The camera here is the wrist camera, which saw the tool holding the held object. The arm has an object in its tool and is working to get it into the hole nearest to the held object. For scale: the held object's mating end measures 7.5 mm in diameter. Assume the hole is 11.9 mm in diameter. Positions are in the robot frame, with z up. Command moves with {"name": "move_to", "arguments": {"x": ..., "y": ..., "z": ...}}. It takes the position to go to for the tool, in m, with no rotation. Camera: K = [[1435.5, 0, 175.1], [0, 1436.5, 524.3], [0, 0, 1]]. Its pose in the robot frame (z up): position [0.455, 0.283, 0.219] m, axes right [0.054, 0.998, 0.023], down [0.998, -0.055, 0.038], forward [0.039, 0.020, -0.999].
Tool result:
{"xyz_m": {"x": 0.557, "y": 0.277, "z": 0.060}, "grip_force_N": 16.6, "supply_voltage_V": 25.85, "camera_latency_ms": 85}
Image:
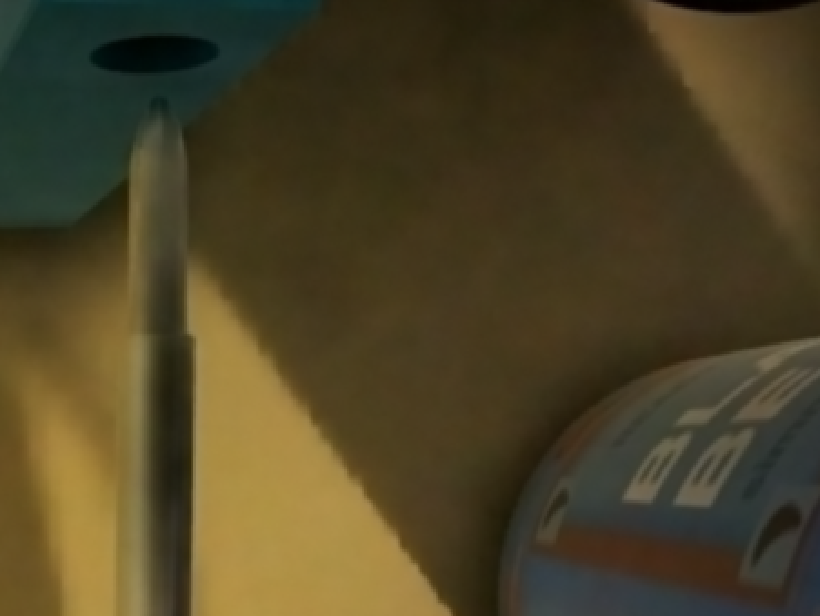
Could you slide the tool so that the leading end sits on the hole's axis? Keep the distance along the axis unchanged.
{"name": "move_to", "arguments": {"x": 0.557, "y": 0.277, "z": 0.064}}
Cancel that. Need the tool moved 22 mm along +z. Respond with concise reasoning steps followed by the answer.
Now at {"x": 0.557, "y": 0.277, "z": 0.060}
Move by {"x": 0.000, "y": 0.000, "z": 0.022}
x: 0.557 + 0.000 = 0.557
y: 0.277 + 0.000 = 0.277
z: 0.060 + 0.022 = 0.082
Final answer: {"name": "move_to", "arguments": {"x": 0.557, "y": 0.277, "z": 0.082}}
